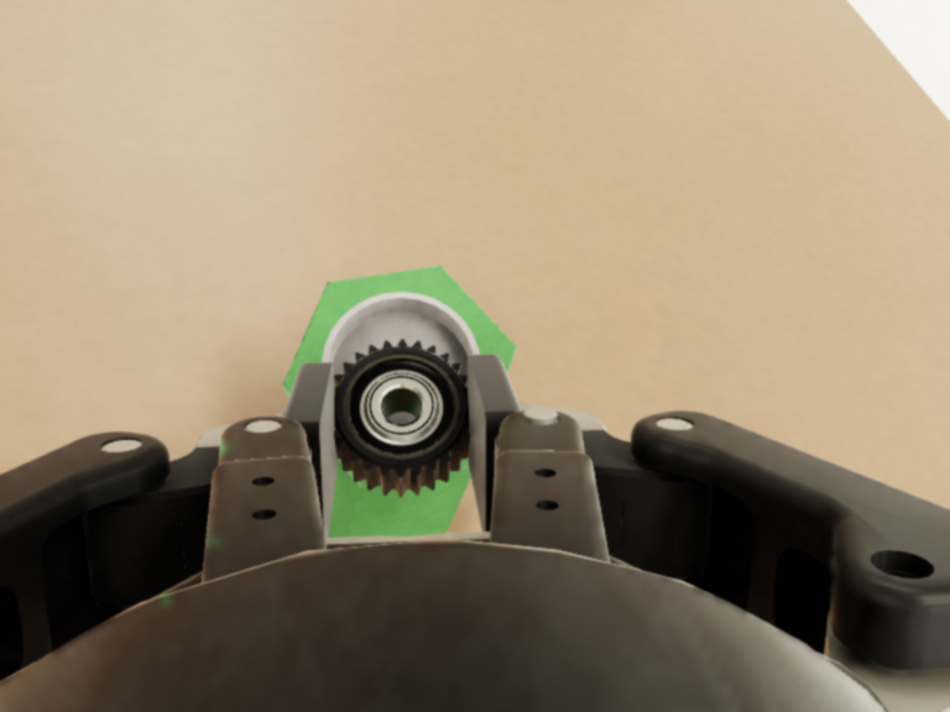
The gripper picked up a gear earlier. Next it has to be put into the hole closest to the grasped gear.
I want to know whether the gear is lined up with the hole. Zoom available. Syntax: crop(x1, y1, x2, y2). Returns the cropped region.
crop(180, 152, 740, 712)
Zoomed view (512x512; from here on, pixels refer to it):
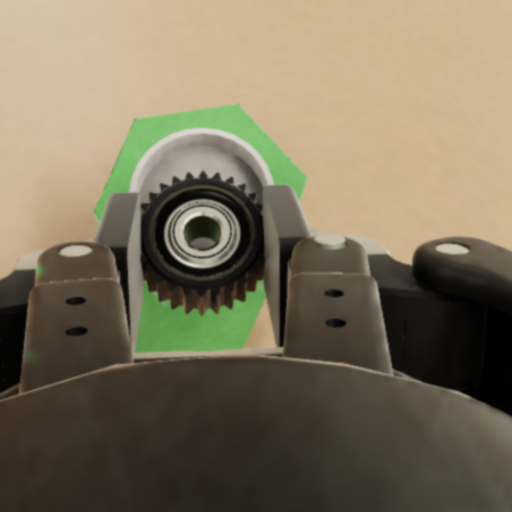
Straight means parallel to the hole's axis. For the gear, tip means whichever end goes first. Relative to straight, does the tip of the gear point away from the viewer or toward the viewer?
toward
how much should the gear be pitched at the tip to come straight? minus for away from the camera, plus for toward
-6.5°
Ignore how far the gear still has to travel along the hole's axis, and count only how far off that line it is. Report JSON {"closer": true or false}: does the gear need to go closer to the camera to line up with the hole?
{"closer": false}
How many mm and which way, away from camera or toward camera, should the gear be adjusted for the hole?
17.7 mm away from the camera.
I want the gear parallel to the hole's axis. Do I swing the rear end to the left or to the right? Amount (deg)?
Right, 1.2°
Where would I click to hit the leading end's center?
(202, 254)
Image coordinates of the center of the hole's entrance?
(202, 193)
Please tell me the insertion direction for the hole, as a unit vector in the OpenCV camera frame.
[-0.08, 0.36, 0.93]
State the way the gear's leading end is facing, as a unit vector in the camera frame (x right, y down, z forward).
[-0.06, 0.46, 0.89]
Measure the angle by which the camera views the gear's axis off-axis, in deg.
23.2°
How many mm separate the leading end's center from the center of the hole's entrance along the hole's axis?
9.7 mm
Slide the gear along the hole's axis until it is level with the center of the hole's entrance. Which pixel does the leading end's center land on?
(202, 266)
